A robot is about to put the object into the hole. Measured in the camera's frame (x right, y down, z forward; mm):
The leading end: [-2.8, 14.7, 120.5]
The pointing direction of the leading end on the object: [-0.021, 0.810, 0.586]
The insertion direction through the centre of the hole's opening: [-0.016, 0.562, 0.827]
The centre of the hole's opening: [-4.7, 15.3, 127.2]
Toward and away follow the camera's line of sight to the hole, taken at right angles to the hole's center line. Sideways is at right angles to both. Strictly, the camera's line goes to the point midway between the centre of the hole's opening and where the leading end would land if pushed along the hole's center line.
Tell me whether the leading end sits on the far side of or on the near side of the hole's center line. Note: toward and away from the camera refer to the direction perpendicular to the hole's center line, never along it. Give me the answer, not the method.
Near side

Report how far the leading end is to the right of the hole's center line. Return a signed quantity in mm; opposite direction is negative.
+2

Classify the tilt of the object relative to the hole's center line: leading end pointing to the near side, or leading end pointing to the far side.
Near side

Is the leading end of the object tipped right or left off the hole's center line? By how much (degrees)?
1° left
